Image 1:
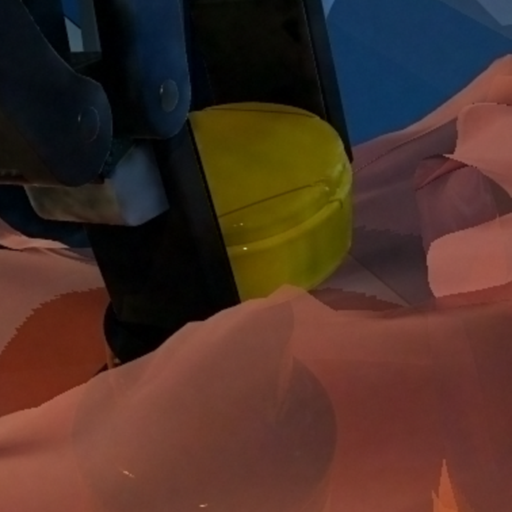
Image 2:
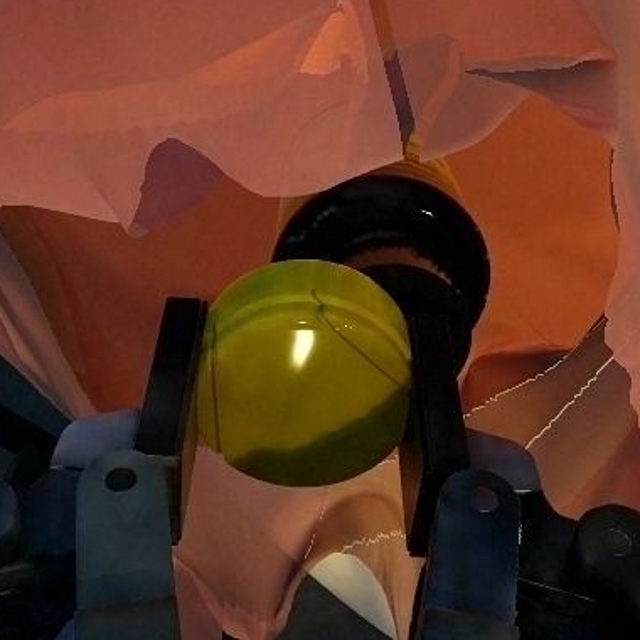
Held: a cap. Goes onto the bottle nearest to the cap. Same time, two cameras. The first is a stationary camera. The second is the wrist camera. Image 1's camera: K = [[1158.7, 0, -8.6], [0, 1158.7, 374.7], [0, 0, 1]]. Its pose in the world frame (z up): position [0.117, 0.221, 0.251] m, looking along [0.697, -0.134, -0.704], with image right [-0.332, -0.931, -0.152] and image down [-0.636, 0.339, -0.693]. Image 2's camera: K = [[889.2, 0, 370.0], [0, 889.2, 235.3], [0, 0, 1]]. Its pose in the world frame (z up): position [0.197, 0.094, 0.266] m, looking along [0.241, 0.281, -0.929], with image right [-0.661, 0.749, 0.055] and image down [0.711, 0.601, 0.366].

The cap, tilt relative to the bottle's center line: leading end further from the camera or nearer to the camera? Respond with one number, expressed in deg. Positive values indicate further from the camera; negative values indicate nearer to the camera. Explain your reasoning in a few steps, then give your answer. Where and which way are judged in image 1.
If it were straight, the cap would be seen about 50° from end-on
It's seen about 54° from end-on
Its back end leans 54 - 50 = 4° further from the camera, so its leading end points nearer to the camera
Answer: -4

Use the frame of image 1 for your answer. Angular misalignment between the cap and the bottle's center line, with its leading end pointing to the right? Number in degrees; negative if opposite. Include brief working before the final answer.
Leading end at (235, 241)
10 mm back along its center line: (229, 194)
If it were straight, that would be at (235, 196)
The difference has a component of 6.5 px to the left
At about 5.94 px/mm, that's 6.5 / 5.94 = 1.1 mm
Its back end leans asin(1.1 / 10) = 6° that way, so its leading end points to the right
Answer: 6

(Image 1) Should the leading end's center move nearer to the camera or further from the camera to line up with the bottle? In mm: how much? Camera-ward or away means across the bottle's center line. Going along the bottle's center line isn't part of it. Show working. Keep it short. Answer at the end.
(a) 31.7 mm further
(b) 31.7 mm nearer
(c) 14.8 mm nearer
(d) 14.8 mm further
Image 1: leading end at (235, 241), bottle at (197, 318)
Image 2: leading end at (305, 349), bottle at (389, 339)
Let g be the gap along the axis, d the offset away from image 1's camera, and s the offset to the right in image 1
s ≈ 6.9 mm
In image 1 it looks 13.5 mm out along the axis: 0.73 g + 0.69 d - 0.02 s = 13.5
In image 2 it looks -16.0 mm across the axis (right is positive): -0.97 d - 0.24 s = -16.0
Solving: g = 4.7 mm, d = 14.8 mm
Answer: c
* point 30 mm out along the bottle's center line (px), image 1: (192, 177)
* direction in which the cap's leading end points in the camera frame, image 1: [0.25, 0.73, 0.63]
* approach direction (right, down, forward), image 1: [0.15, 0.69, 0.70]
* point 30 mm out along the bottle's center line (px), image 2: (403, 425)
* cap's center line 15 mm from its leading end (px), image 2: (303, 400)
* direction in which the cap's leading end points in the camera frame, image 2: [-0.04, -0.48, 0.88]
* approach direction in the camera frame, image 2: [-0.05, -0.37, 0.93]
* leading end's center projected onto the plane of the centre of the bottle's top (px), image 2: (306, 337)
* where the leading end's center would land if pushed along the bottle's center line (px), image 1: (235, 261)
